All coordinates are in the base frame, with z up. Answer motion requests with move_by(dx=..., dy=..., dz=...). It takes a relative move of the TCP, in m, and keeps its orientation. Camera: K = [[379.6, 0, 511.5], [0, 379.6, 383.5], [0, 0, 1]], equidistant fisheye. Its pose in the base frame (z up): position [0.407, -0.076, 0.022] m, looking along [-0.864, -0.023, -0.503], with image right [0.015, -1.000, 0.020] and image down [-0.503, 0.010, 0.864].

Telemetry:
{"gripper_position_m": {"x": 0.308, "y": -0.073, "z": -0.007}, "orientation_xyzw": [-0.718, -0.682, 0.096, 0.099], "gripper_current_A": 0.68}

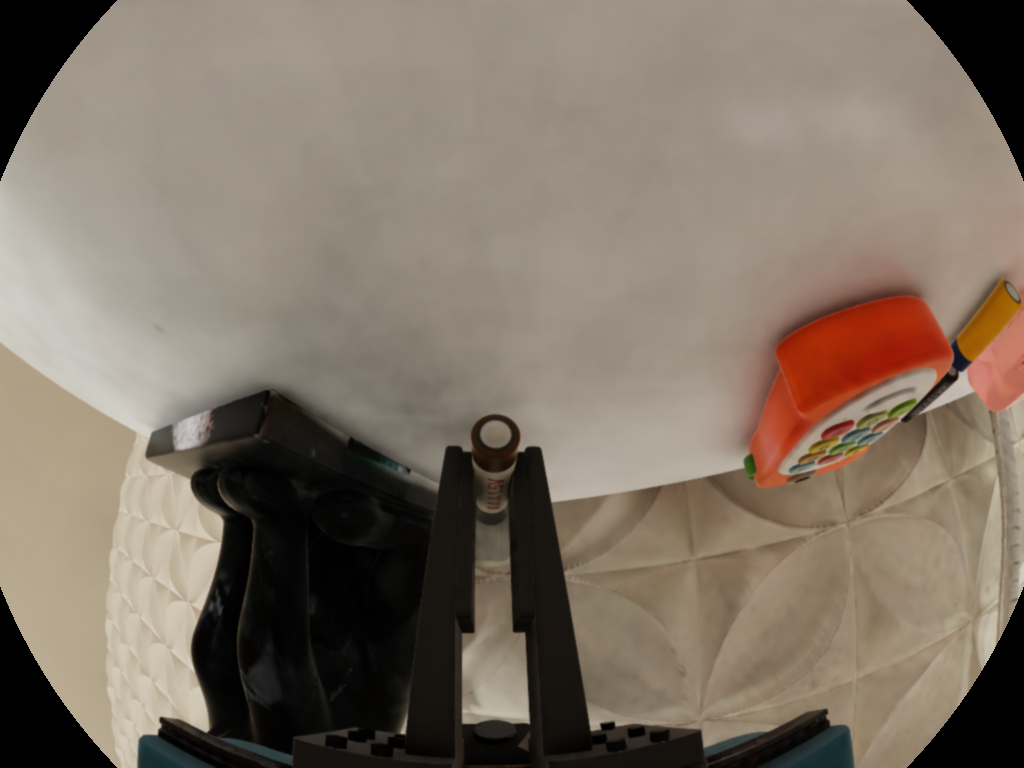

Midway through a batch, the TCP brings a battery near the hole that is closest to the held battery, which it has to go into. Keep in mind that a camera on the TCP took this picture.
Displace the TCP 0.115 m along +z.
move_by(dx=0.000, dy=0.000, dz=0.115)

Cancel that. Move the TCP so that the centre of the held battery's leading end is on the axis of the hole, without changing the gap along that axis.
move_by(dx=0.000, dy=0.000, dz=0.002)
